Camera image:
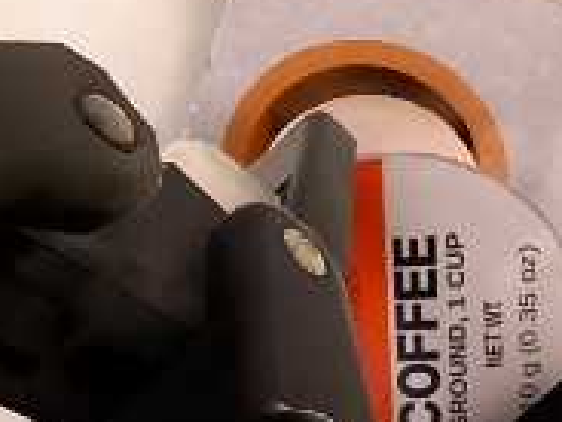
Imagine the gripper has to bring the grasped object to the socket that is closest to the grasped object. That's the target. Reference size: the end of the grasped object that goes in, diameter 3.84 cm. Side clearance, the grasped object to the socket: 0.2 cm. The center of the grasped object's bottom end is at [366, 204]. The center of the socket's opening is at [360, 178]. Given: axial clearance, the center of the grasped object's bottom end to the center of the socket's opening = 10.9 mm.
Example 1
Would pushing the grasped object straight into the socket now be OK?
Not yet. Swing the grasped object's rear end 7 deg left and 6 deg away from the camera, pivoting on its leading end. Move the grasped object 2 mm left. Then slide it straight in.
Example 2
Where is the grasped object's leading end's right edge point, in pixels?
[479, 220]
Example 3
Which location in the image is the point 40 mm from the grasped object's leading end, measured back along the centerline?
[389, 316]
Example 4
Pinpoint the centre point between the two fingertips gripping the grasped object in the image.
[395, 285]
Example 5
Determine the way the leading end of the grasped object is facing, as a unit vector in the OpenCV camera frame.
[0.02, -0.19, 0.98]
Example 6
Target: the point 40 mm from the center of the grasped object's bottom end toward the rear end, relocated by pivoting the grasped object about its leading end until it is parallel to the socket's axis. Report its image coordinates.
[345, 338]
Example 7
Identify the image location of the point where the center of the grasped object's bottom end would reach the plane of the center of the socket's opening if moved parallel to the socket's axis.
[370, 178]
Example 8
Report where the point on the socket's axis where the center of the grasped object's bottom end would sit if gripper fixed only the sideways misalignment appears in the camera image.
[356, 204]
